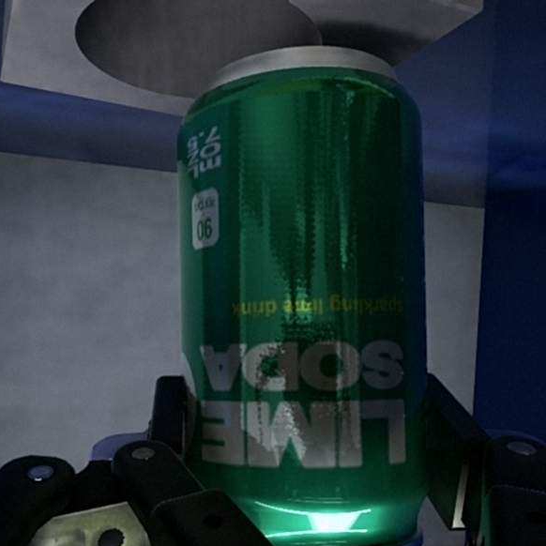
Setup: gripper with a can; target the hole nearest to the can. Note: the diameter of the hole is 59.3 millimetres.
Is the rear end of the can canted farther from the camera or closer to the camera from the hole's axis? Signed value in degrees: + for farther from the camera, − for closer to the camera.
-0.2
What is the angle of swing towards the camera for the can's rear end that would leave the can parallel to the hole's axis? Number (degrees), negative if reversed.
-0.2
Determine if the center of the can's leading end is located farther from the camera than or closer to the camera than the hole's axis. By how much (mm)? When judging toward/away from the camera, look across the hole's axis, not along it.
0.0 mm
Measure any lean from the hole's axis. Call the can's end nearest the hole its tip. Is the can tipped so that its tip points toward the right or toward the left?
Its tip points toward the left.
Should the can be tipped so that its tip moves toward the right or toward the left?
Its tip should move toward the right.
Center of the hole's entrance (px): (198, 49)
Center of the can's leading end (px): (294, 92)
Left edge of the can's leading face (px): (196, 96)
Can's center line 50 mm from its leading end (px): (298, 299)
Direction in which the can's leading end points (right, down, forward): [-0.02, -1.00, 0.01]
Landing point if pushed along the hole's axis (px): (297, 52)
